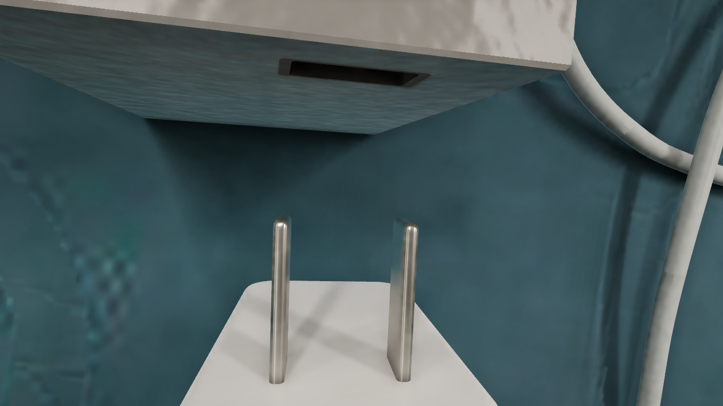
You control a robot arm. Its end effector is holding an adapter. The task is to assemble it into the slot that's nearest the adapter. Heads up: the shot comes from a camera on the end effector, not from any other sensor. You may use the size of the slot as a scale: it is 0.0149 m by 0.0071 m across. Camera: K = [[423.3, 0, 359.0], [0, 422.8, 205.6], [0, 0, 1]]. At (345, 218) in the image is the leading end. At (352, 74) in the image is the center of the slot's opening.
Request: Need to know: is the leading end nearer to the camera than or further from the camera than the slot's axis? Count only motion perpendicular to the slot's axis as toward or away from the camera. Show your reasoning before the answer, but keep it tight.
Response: Leading end at (345, 218), slot at (352, 74)
Gap along the axis ≈ 16.7 mm
Pushed straight in, it lands at (353, 53)
Its miss has a component of 20.8 px nearer to the camera
Scale that way ≈ 2.31 px/mm
Offset = 20.8 / 2.31 = 9.0 mm
Answer: Nearer
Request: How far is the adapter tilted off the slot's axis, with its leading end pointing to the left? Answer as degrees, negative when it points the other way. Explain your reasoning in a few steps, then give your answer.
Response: Leading end at (345, 218)
10 mm back along its center line: (341, 313)
If it were straight, that would be at (340, 313)
The difference has a component of 0.8 px to the right
At about 9.51 px/mm, that's 0.8 / 9.51 = 0.1 mm
Its tail end leans asin(0.1 / 10) = 1° that way, so its leading end points to the left
Answer: 1
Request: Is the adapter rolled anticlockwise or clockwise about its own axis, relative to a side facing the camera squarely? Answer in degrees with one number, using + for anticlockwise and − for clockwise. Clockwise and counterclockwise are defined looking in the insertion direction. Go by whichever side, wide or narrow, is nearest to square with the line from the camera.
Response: -5
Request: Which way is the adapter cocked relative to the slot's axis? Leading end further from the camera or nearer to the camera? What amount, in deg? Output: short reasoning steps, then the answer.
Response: If it were straight, the adapter would be seen about 96° from end-on
It's seen about 96° from end-on
Its tail end leans 96 - 96 = 0°
Answer: 0 deg
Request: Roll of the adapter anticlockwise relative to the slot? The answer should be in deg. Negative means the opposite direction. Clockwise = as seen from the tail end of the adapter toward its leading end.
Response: 6
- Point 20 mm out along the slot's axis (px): (344, 237)
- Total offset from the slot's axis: 9.0 mm
